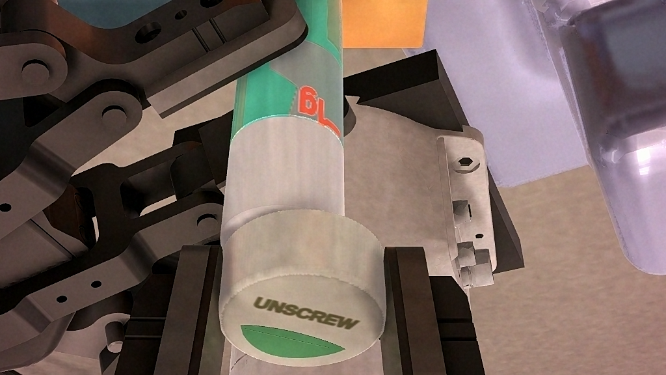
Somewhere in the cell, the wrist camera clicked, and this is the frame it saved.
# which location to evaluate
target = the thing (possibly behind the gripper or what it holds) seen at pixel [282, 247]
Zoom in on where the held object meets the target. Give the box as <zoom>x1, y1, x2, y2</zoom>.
<zoom>120, 55, 440, 375</zoom>
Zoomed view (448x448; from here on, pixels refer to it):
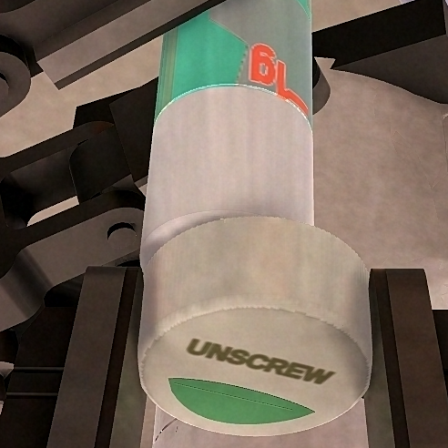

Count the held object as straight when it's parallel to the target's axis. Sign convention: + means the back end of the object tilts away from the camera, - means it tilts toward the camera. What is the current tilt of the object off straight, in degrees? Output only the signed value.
-5

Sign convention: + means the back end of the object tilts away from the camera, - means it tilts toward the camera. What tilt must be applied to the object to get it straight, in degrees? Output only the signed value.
+5

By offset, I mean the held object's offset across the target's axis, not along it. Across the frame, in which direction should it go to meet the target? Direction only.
left
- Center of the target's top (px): [226, 270]
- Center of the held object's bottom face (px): [256, 291]
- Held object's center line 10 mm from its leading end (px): [255, 351]
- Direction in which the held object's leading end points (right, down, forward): [-0.01, -0.72, 0.69]
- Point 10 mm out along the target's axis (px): [223, 331]
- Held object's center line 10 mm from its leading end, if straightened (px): [254, 355]
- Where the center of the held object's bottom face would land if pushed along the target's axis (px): [257, 271]
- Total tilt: 5°
